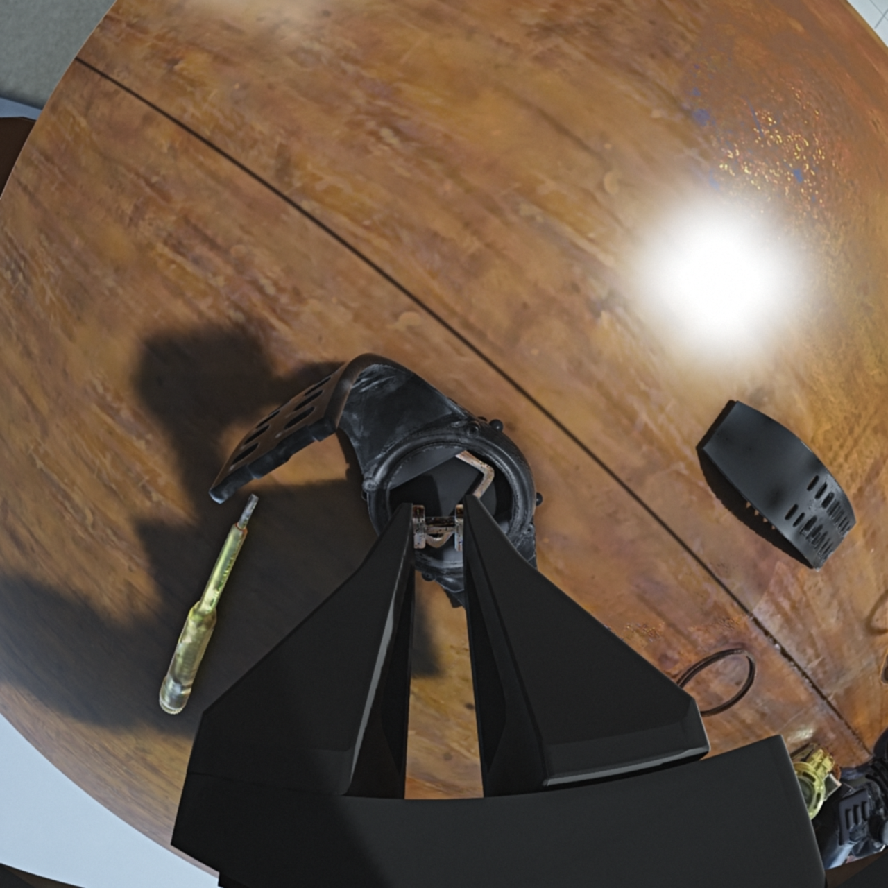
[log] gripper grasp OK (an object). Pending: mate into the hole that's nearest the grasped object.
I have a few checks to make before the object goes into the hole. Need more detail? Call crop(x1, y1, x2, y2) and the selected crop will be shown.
crop(290, 380, 550, 640)
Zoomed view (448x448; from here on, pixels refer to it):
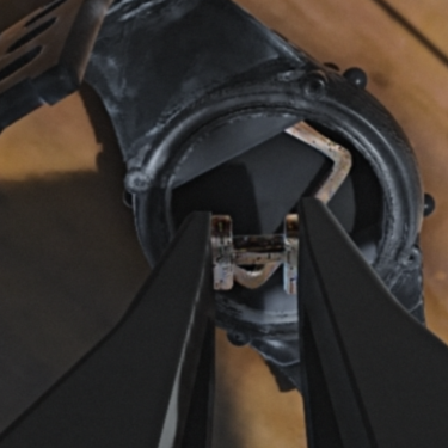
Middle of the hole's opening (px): x=273, y=222
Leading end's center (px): x=258, y=246
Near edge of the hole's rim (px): x=295, y=115
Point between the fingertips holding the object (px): x=254, y=237
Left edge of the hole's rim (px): x=162, y=199
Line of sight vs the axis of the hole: 25°
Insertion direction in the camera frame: [0.09, -0.28, 0.96]
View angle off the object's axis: 46°
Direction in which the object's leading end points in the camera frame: [-0.01, -0.59, 0.81]
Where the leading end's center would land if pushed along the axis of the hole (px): x=263, y=220

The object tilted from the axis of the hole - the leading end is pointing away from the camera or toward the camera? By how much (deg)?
18° toward

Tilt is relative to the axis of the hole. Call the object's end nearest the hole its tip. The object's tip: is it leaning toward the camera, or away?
toward

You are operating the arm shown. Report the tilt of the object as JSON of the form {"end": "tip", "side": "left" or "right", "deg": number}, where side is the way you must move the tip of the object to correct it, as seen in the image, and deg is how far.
{"end": "tip", "side": "right", "deg": 9}
